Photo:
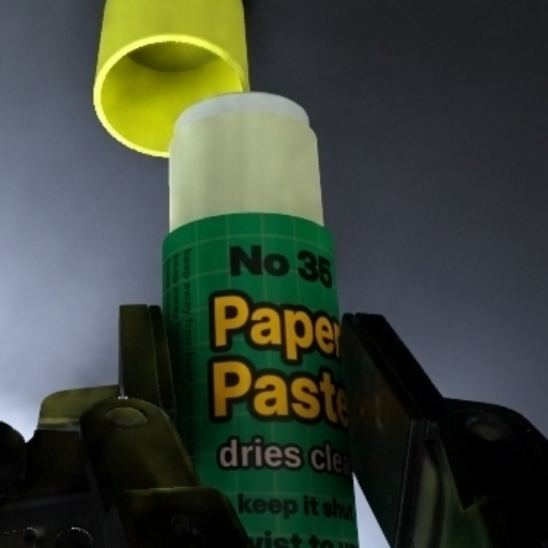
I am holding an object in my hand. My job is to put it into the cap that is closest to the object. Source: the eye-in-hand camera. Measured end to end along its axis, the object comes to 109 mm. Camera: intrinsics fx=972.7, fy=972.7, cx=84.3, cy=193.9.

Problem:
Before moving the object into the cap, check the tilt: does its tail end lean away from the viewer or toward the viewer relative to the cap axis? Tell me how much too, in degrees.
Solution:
21° away
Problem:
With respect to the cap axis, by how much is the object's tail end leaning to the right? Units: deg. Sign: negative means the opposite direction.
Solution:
1
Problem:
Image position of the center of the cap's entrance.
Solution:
(171, 99)
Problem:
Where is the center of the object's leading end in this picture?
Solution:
(240, 123)
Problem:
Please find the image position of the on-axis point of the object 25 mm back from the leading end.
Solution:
(246, 247)
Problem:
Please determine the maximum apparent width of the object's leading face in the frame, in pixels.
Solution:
134
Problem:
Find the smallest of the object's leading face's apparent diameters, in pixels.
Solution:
63
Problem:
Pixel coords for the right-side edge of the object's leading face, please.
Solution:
(308, 120)
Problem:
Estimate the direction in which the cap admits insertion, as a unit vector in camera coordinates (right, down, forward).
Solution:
[0.08, -0.70, 0.71]
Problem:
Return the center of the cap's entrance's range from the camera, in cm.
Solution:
19.2 cm
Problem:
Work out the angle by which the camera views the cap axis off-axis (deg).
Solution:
39
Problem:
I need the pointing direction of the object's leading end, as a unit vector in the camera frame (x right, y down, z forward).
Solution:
[0.03, -0.91, 0.41]
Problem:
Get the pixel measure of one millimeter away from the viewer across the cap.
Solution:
4.0
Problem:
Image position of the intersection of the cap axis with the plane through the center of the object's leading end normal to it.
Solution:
(170, 126)
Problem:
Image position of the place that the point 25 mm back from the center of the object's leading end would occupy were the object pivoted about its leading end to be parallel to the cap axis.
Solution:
(246, 218)
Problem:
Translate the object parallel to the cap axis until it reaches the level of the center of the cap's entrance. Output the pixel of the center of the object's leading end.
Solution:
(239, 95)
